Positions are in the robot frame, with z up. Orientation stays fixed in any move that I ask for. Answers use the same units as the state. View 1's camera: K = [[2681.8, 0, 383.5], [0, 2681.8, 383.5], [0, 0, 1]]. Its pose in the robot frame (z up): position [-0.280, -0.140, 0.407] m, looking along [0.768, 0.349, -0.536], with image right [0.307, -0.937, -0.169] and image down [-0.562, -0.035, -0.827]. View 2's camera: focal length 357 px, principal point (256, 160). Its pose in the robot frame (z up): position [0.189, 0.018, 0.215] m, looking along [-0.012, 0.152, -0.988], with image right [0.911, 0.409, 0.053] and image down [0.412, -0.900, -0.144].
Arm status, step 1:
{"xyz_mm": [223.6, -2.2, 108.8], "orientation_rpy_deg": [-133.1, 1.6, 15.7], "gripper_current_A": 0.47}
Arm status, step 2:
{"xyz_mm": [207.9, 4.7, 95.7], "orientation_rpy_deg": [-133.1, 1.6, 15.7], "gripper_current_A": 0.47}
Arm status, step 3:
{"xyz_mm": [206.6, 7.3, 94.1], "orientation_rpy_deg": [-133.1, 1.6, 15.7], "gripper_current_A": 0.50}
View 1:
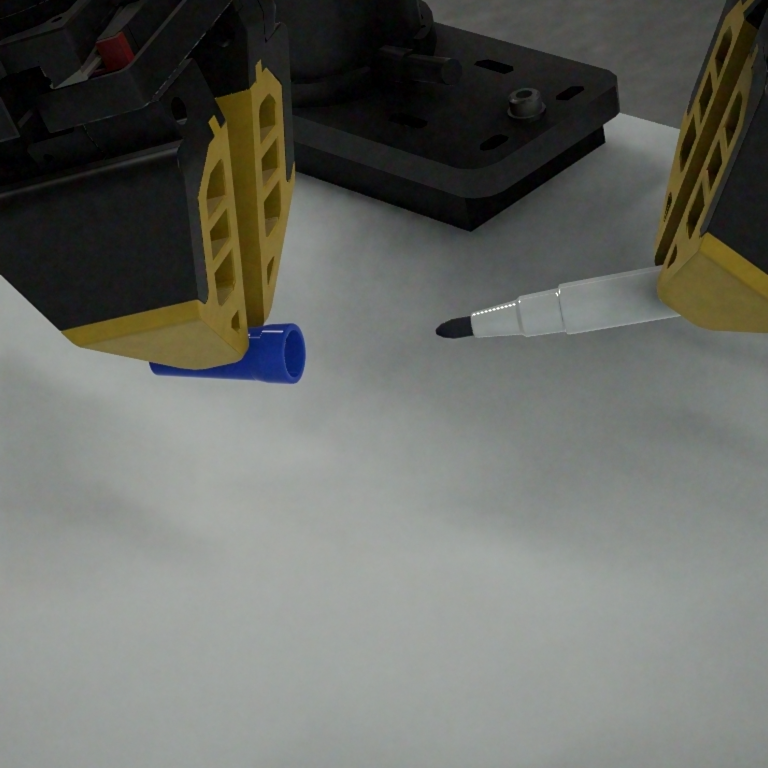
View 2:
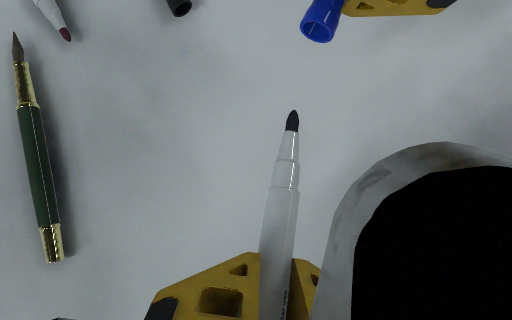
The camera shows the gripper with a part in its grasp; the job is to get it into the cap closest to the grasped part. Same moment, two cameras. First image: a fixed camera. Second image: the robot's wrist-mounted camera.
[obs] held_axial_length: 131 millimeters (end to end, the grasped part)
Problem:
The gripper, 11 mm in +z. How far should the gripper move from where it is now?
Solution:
[0.0, 0.0, 11.0]
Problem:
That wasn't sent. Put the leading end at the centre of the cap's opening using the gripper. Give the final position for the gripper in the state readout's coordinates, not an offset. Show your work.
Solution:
Now at [206.6, 7.3, 94.1]
Move by [-4.5, 33.5, -4.1]
x: 206.6 - 4.5 = 202.1
y: 7.3 + 33.5 = 40.8
z: 94.1 - 4.1 = 90.0
=> [202.1, 40.8, 90.0]
